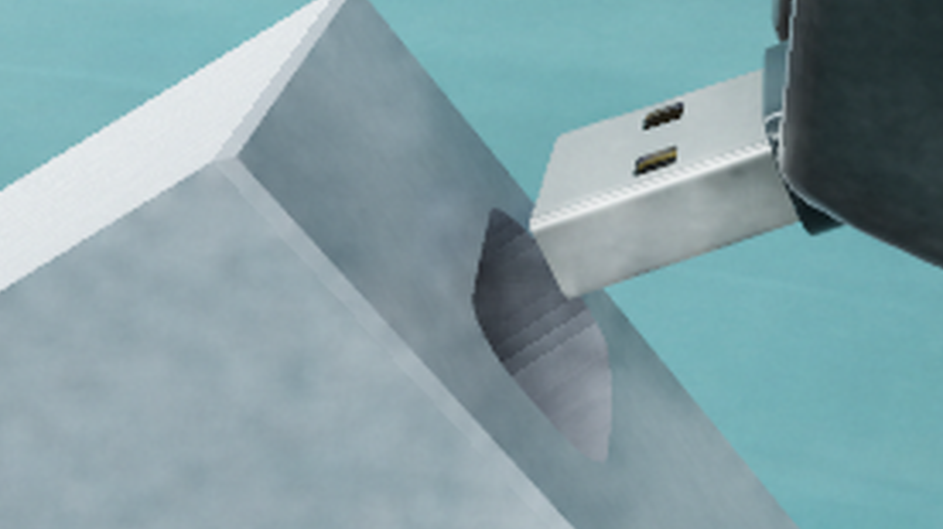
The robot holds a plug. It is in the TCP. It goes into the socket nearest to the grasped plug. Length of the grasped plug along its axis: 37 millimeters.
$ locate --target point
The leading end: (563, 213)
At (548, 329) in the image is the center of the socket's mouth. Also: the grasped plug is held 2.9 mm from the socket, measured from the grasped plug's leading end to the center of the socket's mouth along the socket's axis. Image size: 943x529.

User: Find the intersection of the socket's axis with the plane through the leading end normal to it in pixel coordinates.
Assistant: (598, 297)
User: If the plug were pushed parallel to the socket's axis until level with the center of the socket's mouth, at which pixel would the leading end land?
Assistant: (515, 244)
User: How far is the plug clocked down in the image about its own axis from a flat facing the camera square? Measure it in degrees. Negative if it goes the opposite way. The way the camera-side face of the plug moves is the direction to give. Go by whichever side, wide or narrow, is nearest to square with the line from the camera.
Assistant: 21
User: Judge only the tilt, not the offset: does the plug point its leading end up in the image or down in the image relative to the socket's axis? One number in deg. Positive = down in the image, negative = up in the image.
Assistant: -14
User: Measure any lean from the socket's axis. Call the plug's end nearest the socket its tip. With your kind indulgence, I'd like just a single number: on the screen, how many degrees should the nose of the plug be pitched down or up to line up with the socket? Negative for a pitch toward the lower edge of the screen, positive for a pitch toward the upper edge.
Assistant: -14°
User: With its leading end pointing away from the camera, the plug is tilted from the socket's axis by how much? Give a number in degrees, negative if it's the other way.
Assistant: 2
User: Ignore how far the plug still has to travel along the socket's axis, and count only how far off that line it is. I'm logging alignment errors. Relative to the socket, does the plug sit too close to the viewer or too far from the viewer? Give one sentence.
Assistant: It sits too far from the viewer.
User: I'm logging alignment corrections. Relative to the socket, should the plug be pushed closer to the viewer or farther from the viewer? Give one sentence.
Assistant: It should be pushed closer to the viewer.
